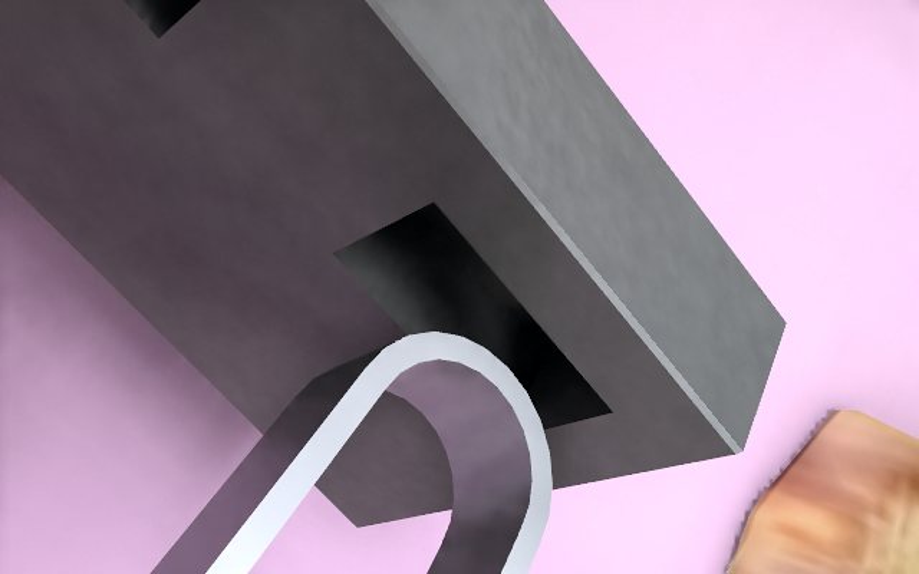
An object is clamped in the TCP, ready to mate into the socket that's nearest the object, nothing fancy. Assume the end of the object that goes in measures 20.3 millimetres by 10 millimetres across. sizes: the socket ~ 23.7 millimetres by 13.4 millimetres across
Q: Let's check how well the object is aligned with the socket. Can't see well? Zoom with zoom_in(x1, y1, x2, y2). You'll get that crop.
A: zoom_in(210, 54, 730, 574)
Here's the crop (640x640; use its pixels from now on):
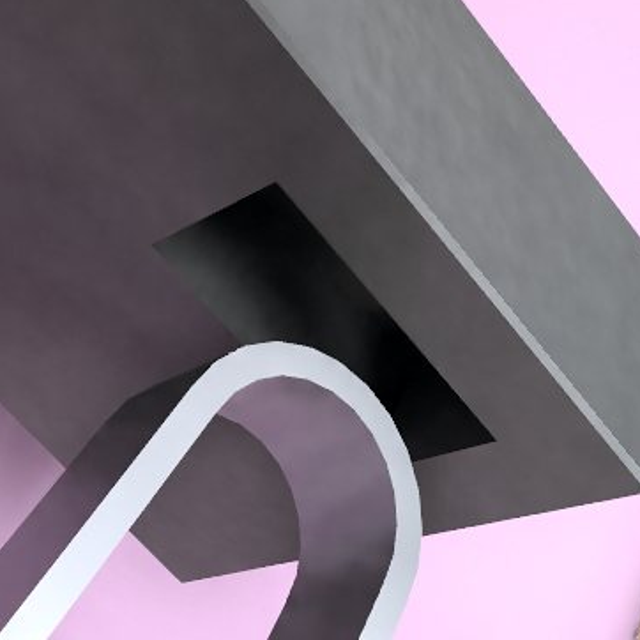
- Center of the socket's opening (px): [322, 341]
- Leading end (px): [320, 403]
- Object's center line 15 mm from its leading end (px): [216, 573]
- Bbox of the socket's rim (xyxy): [151, 181, 497, 475]
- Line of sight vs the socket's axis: 51.7 degrees
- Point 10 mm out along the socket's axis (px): [257, 447]
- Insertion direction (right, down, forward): [0.42, -0.64, 0.64]
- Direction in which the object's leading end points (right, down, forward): [0.43, -0.64, 0.63]
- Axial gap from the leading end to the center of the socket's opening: 2.5 mm
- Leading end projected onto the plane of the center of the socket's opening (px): [335, 378]
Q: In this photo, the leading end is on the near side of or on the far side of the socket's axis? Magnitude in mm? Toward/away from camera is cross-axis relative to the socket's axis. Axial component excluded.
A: Far side, 2.8 mm
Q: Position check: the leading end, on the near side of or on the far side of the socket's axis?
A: Far side
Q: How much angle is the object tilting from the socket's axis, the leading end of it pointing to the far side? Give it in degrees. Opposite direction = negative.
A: -0.6
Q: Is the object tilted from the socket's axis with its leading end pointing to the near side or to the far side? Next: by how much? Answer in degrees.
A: Near side, 0.6 degrees
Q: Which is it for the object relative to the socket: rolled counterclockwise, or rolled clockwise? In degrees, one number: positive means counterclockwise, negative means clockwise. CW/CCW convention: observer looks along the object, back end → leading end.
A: +2.3
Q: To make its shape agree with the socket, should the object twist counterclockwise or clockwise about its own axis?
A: Clockwise
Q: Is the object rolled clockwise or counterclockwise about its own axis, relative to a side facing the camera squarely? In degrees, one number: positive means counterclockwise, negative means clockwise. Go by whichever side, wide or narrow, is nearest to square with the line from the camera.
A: -25.0
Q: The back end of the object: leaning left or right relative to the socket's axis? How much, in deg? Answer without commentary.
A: Left, 0.8 degrees
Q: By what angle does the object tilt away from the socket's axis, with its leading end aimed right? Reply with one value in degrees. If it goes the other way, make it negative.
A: +0.8
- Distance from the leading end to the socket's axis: 3.5 mm
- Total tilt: 1.1 degrees
